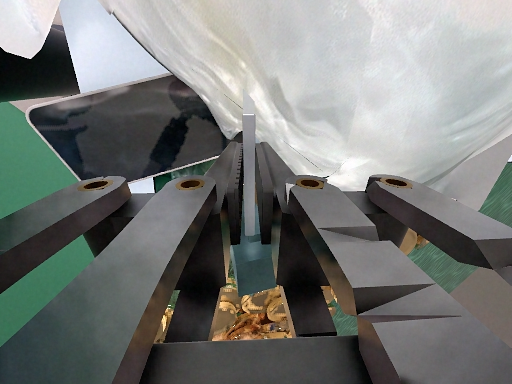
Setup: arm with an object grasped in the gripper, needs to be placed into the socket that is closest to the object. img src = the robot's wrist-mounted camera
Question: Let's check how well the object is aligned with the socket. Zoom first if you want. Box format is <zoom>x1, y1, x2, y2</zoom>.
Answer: <zoom>200, 160, 300, 260</zoom>
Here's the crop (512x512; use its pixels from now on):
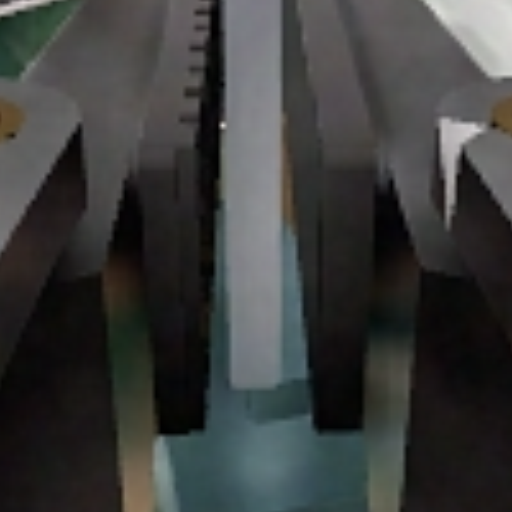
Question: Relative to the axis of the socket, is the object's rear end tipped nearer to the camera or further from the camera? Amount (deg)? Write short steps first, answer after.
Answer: If it were straight, the object would be seen about 46° from end-on
It's seen about 50° from end-on
Its rear end leans 50 - 46 = 4° further from the camera, so its leading end points nearer to the camera
Answer: further, 4°
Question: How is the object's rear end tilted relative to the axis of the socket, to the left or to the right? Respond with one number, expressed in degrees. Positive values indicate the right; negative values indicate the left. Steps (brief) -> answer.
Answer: Leading end at (254, 382)
50 mm back along its center line: (252, 58)
If it were straight, that would be at (249, 70)
The difference has a component of 2.7 px to the right
At about 8.37 px/mm, that's 2.7 / 8.37 = 0.3 mm
Its rear end leans asin(0.3 / 50) = 0° that way
Answer: 0
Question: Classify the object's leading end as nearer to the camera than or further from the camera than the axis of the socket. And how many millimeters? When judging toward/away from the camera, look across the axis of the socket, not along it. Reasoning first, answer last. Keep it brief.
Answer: Leading end at (254, 382), socket at (283, 400)
Gap along the axis ≈ 1.8 mm
Pushed straight in, it lands at (254, 391)
Its miss has a component of 9.8 px further from the camera
Scale that way ≈ 5.02 px/mm
Offset = 9.8 / 5.02 = 2.0 mm
Answer: further, 2.0 mm
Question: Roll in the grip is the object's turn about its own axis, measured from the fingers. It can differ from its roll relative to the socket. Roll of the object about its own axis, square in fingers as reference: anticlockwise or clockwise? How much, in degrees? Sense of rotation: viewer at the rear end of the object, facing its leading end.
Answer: Unclear from this view: somewhere between 13° clockwise and 20° anticlockwise. I'd look again from closer, or from another side.
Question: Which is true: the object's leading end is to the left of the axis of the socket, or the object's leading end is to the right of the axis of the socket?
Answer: left
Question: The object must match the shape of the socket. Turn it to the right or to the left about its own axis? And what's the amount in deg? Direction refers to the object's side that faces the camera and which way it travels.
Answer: Unclear from this view: somewhere between 8° left and 25° right. A closer look or another angle would help.
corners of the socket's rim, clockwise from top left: (240, 389), (311, 376), (326, 411), (252, 426)
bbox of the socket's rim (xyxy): [240, 376, 326, 426]
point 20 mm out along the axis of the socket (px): (283, 292)
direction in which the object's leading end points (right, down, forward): [-0.01, 0.89, 0.45]
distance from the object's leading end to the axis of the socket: 4.5 mm
